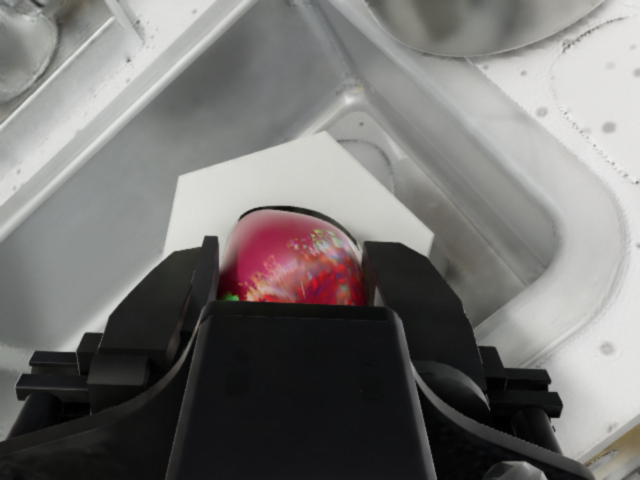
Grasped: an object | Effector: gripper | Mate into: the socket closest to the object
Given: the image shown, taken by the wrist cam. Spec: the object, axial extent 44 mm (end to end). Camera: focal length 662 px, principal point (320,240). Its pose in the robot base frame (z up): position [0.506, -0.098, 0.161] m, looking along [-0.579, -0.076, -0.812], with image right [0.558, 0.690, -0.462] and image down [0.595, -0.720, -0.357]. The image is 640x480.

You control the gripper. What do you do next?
It's lined up and straight, so slide it straight in.

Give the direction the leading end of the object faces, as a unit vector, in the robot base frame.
[-0.66, -0.02, -0.75]

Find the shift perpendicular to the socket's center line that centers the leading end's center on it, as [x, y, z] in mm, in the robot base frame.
[0.2, -0.1, -0.2]

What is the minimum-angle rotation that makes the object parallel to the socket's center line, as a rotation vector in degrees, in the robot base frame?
[1, 1, -1]

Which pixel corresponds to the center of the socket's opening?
(291,278)

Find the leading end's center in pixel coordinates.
(290,279)

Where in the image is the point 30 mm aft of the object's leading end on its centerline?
(290,300)

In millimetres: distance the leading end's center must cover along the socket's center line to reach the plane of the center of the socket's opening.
Can't tell exactly from nearly end-on: roughly 0 to 6 mm. A side view would help.

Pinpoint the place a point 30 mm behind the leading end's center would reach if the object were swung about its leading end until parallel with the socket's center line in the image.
(289,304)

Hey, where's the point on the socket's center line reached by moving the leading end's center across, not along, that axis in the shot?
(291,280)
